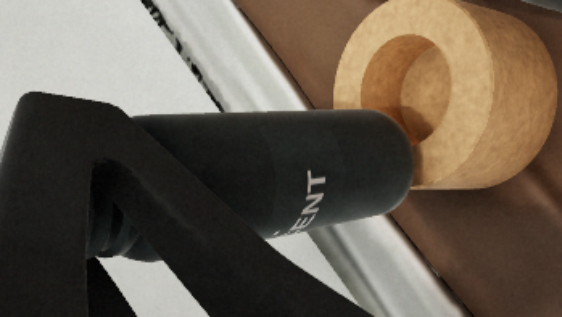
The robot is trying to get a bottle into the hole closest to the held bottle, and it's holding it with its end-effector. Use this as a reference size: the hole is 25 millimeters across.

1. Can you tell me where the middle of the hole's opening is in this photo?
(402, 90)
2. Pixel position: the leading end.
(371, 161)
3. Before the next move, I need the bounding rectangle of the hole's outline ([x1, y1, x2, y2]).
[360, 34, 451, 146]
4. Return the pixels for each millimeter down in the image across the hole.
4.5
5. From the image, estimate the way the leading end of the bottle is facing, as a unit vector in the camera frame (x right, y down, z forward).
[0.73, -0.05, 0.68]
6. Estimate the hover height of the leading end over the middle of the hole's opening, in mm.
5.0 mm
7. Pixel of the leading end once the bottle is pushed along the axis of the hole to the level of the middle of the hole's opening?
(386, 162)
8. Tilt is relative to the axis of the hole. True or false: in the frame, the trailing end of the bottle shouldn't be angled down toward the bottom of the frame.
True
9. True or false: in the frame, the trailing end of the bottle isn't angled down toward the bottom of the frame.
False
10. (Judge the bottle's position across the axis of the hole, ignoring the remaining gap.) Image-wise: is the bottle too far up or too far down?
Too far down
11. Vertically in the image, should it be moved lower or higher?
Higher
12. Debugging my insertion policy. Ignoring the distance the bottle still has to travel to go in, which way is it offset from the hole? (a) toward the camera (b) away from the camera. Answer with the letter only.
b
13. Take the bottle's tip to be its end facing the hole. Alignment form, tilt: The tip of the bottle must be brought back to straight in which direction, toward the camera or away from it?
The tip must be brought back 6.2° toward the camera.
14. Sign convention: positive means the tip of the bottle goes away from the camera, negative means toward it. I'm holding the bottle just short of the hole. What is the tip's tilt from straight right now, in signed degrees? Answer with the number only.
6.2
